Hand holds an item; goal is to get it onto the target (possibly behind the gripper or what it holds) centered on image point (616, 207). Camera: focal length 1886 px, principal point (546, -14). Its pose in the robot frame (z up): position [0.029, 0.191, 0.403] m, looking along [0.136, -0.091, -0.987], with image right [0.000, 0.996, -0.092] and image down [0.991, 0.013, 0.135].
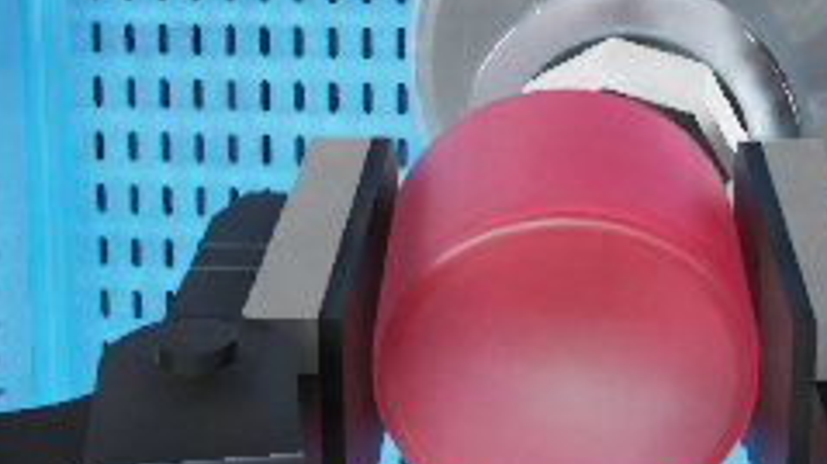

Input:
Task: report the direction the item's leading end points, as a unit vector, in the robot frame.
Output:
[-0.24, -0.10, -0.97]
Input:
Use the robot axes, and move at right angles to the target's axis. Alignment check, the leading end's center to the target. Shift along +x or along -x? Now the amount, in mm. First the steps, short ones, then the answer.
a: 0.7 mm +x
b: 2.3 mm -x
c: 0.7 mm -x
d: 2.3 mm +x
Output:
Move right ≈ 3.7 mm, along [0.25, 0.97, 0.00]
Move farther from the camera ≈ -3.3 mm, along [0.97, -0.25, 0.00]
x: 3.7 × 0.25 + -3.3 × 0.97 = -2.3 mm
Answer: b
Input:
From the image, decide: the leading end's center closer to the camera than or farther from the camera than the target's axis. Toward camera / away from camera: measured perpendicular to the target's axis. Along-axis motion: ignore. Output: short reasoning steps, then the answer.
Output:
Leading end at (562, 245), target at (616, 207)
Gap along the axis ≈ 4.4 mm
Pushed straight on, it lands at (566, 231)
Its miss has a component of 37.1 px farther from the camera
Scale that way ≈ 11.12 px/mm
Offset = 37.1 / 11.12 = 3.3 mm
Answer: farther
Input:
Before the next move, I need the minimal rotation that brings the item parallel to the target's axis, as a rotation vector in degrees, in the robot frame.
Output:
[6, -14, 0]
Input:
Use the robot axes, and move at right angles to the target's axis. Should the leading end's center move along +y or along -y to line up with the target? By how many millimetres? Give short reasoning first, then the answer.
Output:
Move right ≈ 3.7 mm, along [0.25, 0.97, 0.00]
Move farther from the camera ≈ -3.3 mm, along [0.97, -0.25, 0.00]
y: 3.7 × 0.97 + -3.3 × -0.25 = 4.4 mm
Answer: +y, 4.4 mm
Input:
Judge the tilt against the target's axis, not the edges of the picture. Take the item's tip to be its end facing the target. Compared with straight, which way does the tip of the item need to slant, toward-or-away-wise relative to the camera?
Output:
Away from the camera
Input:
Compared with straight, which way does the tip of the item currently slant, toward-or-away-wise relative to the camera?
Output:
Toward the camera
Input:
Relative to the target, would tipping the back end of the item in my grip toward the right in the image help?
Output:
No
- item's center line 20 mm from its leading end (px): (566, 377)
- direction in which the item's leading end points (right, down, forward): [-0.01, -0.37, 0.93]
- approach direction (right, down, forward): [0.09, -0.13, 0.99]
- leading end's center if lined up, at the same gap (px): (613, 220)
